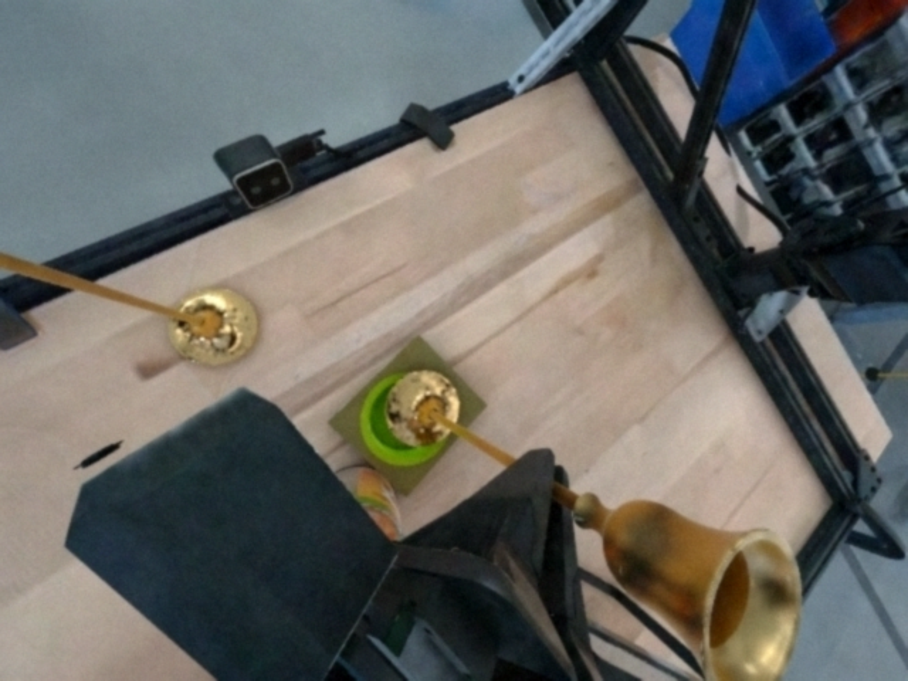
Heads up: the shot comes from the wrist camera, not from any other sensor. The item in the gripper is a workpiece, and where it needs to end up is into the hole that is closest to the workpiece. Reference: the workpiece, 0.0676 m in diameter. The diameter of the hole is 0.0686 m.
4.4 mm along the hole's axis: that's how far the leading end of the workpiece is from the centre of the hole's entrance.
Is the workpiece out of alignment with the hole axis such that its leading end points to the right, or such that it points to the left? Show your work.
Leading end at (422, 407)
50 mm back along its center line: (440, 418)
If it were straight, that would be at (433, 414)
The difference has a component of 7.1 px to the right
At about 1.3 px/mm, that's 7.1 / 1.3 = 5.5 mm
Its tail end leans asin(5.5 / 50) = 6° that way, so its leading end points to the left
Answer: Left
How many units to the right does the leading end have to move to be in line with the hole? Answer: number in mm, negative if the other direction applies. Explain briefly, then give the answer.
Leading end at (422, 407), hole at (408, 418)
Gap along the axis ≈ 4.4 mm
Pushed straight in, it lands at (422, 407)
Its miss has a component of 13.7 px to the right
Scale that way ≈ 1.09 px/mm
Offset = 13.7 / 1.09 = 12.6 mm
Answer: -12.6
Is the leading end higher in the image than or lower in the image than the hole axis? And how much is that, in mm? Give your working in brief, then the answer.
Leading end at (422, 407), hole at (408, 418)
Gap along the axis ≈ 4.4 mm
Pushed straight in, it lands at (422, 407)
Its miss has a component of 10.7 px toward the top of the picture
Scale that way ≈ 1.12 px/mm
Offset = 10.7 / 1.12 = 9.6 mm
Answer: 9.6 mm higher
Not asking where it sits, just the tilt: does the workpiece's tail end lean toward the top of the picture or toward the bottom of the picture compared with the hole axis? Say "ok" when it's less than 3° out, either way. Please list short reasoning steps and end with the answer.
Leading end at (422, 407)
50 mm back along its center line: (440, 418)
If it were straight, that would be at (433, 414)
The difference has a component of 4.6 px toward the bottom of the picture
At about 1.35 px/mm, that's 4.6 / 1.35 = 3.4 mm
Its tail end leans asin(3.4 / 50) = 4° that way, so its leading end points toward the top of the picture
Answer: Down
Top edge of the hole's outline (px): (408, 380)
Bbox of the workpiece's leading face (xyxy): [385, 370, 457, 445]
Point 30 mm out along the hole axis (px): (412, 423)
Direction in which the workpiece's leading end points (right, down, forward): [-0.36, 0.03, 0.93]
